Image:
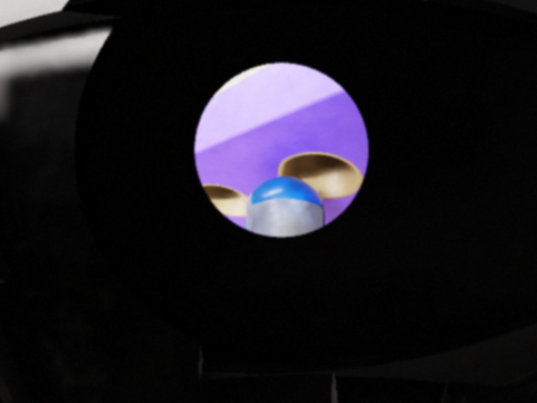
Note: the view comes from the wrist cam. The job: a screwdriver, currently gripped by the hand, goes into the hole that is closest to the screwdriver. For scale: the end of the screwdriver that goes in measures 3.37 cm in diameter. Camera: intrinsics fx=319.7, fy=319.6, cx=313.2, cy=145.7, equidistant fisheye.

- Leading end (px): [284, 182]
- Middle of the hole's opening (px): [319, 178]
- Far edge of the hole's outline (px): [315, 196]
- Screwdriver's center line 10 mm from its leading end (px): [284, 202]
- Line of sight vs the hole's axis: 58°
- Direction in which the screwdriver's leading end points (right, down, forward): [-0.05, -0.82, 0.57]
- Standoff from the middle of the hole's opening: 3 mm
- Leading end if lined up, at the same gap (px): [319, 183]
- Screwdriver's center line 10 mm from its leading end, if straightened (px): [280, 202]
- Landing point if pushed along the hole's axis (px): [285, 177]
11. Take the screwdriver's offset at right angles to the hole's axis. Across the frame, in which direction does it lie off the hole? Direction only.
left
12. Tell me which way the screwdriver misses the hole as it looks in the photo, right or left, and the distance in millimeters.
Left, 15 millimeters
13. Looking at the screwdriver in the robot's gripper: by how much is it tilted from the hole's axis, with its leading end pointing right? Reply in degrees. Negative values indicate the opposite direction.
-11
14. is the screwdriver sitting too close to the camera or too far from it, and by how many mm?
too far from the camera, 4 mm
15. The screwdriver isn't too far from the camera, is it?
Yes, it is.
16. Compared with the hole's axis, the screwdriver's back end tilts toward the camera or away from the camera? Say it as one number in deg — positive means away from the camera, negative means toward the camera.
2
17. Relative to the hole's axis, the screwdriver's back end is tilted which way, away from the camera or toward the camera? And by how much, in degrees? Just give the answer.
2° away
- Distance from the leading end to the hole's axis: 16 mm
